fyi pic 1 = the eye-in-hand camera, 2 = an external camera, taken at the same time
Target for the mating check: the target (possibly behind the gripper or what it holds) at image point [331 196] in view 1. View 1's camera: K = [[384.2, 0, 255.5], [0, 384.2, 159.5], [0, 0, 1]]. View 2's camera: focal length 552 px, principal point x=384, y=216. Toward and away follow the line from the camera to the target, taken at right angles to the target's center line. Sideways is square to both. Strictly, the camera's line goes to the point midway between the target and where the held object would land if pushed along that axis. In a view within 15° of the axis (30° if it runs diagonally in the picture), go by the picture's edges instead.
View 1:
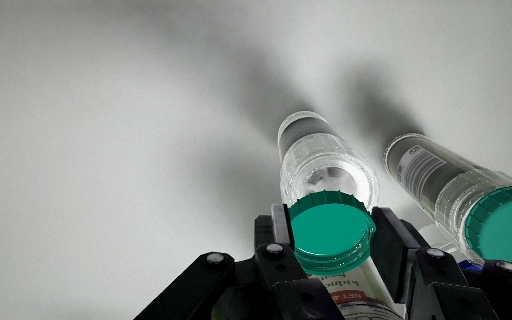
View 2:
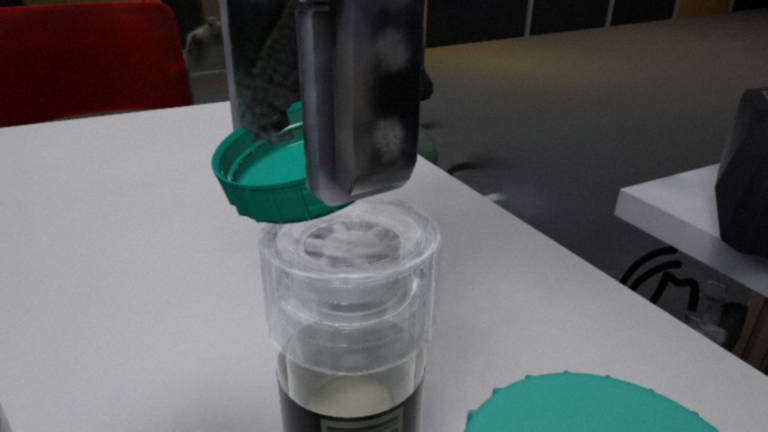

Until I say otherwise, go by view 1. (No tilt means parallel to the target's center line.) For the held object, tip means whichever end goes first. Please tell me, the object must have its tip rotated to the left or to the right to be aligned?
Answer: To the left.
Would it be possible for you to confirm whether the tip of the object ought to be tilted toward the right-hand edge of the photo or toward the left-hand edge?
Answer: It ought to be tilted toward the left-hand edge.
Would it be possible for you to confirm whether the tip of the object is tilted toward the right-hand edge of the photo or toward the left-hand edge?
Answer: It is tilted toward the right-hand edge.
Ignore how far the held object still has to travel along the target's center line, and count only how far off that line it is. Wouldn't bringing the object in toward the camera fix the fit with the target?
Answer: Yes
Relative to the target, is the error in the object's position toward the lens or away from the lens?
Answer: Away from the lens
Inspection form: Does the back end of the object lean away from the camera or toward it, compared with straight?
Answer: The back end leans 14° away from the camera.
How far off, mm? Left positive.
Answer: 7.5 mm
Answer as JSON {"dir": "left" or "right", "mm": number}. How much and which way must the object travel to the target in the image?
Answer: {"dir": "right", "mm": 7.5}
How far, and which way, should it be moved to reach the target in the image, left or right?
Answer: 7.5 mm right
